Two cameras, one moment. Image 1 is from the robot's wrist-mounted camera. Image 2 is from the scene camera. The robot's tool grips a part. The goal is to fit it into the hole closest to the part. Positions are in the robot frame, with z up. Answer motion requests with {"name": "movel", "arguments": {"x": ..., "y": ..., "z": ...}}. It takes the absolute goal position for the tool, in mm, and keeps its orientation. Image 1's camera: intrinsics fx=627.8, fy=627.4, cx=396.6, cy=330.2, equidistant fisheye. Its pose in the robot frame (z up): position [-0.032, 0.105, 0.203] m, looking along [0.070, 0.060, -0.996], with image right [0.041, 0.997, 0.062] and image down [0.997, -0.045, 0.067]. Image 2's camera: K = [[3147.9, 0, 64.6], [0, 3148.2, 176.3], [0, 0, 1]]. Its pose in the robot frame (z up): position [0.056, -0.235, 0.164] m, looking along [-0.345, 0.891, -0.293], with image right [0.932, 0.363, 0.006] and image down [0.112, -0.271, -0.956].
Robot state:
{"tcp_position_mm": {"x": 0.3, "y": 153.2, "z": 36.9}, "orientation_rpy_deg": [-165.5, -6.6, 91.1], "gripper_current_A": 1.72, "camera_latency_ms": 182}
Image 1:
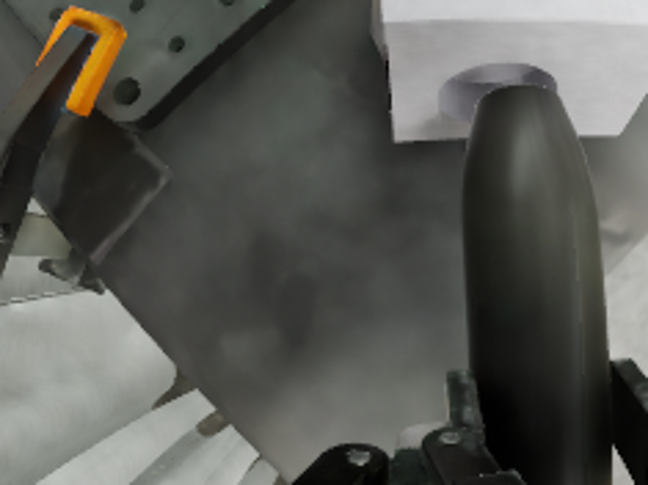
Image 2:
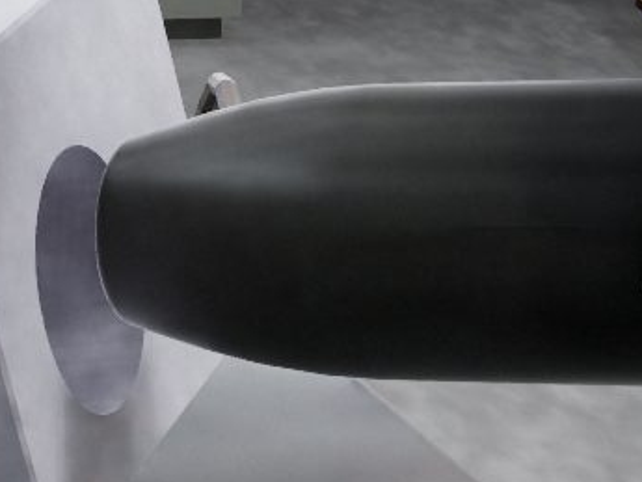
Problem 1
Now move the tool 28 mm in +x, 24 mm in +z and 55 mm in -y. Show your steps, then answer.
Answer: Now at {"x": 0.3, "y": 153.2, "z": 36.9}
Move by {"x": 28.0, "y": -55.0, "z": 24.0}
x: 0.3 + 28.0 = 28.3
y: 153.2 - 55.0 = 98.2
z: 36.9 + 24.0 = 60.9
So: {"name": "movel", "arguments": {"x": 28.3, "y": 98.2, "z": 60.9}}
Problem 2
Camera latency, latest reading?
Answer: 182 ms
